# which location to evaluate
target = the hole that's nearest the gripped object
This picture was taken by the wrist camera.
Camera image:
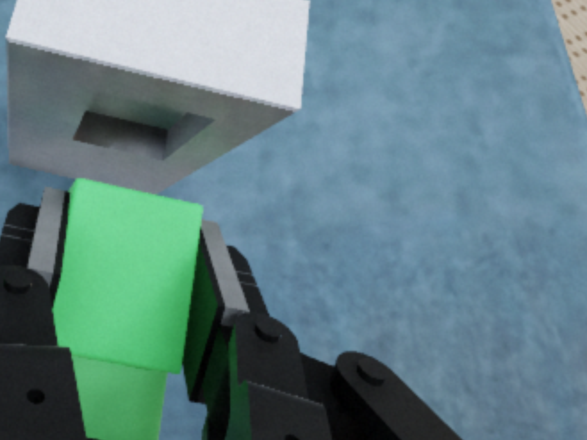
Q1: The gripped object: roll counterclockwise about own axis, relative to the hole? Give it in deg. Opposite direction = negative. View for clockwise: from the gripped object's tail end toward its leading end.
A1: 0
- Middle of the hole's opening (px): (133, 131)
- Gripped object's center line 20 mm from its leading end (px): (104, 281)
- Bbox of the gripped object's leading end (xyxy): [56, 175, 204, 226]
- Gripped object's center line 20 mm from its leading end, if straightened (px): (104, 281)
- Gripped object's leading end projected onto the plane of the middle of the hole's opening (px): (134, 127)
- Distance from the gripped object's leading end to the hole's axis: 4 mm
